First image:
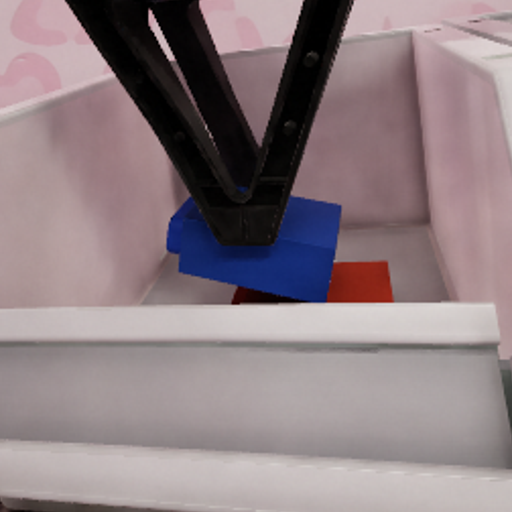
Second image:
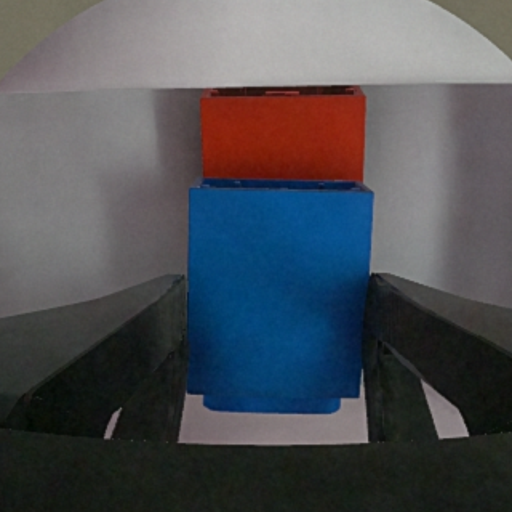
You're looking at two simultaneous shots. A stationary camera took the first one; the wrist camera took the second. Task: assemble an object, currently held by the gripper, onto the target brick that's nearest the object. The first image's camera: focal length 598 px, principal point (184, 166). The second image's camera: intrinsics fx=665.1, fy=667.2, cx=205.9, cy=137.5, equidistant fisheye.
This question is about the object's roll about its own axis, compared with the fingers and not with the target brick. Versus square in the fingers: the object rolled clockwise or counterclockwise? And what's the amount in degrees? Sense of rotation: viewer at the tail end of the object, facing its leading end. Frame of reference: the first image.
clockwise, 2°

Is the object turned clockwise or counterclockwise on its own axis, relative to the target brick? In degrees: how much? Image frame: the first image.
clockwise, 2°

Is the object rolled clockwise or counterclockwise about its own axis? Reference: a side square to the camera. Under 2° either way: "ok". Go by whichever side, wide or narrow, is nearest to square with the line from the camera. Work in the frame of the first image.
clockwise

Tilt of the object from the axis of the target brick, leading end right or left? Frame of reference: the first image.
left

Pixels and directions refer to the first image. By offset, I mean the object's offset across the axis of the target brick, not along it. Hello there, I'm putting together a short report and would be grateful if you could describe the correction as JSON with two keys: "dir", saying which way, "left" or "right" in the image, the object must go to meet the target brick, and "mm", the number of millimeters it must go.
{"dir": "right", "mm": 14.7}

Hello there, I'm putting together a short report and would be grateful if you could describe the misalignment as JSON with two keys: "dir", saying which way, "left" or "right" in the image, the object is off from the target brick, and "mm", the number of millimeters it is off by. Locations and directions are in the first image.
{"dir": "left", "mm": 14.7}

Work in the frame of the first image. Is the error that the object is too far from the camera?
Yes

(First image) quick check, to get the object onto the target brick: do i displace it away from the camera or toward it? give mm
toward the camera, 3.7 mm
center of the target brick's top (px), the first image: (317, 286)
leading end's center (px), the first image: (259, 263)
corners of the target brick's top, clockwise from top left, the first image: (255, 264), (388, 260), (396, 316), (236, 317)
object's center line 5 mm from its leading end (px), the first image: (262, 246)
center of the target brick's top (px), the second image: (283, 192)
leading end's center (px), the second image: (276, 275)
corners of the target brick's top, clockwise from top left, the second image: (198, 97), (368, 95), (359, 276), (206, 278)
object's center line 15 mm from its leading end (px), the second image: (277, 297)
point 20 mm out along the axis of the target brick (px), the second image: (286, 236)
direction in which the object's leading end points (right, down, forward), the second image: [0.08, -0.05, 1.00]
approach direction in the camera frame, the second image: [0.08, -0.30, 0.95]
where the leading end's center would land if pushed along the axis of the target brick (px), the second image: (275, 259)
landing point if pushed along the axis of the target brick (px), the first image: (262, 285)
